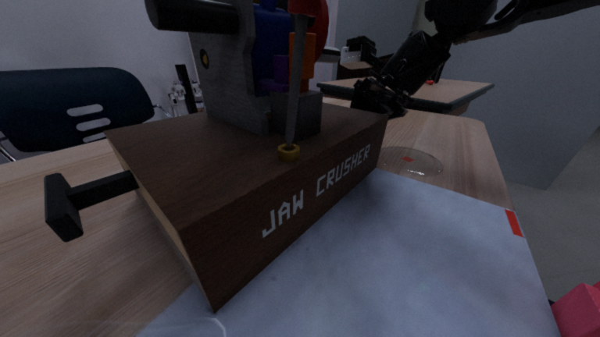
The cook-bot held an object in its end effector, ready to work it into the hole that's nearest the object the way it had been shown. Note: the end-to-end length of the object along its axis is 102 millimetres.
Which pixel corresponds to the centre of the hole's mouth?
[288, 147]
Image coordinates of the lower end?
[288, 146]
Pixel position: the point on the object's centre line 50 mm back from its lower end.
[296, 68]
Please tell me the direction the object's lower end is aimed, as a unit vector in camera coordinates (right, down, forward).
[-0.13, 0.82, 0.56]
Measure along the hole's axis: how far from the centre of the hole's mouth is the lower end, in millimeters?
2.6 mm
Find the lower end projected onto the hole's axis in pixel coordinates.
[288, 144]
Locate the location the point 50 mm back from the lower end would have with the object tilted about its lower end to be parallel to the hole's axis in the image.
[286, 66]
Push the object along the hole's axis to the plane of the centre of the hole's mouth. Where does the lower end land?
[288, 149]
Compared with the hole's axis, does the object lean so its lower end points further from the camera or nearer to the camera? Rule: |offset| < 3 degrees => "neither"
Further
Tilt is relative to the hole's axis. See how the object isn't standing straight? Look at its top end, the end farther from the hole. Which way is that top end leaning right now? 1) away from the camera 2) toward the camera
2
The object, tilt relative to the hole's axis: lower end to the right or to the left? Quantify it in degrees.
Left, 6 degrees
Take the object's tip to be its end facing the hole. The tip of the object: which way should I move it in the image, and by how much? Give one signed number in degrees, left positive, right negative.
-6°
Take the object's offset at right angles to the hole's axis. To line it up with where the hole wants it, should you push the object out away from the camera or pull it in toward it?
Push out
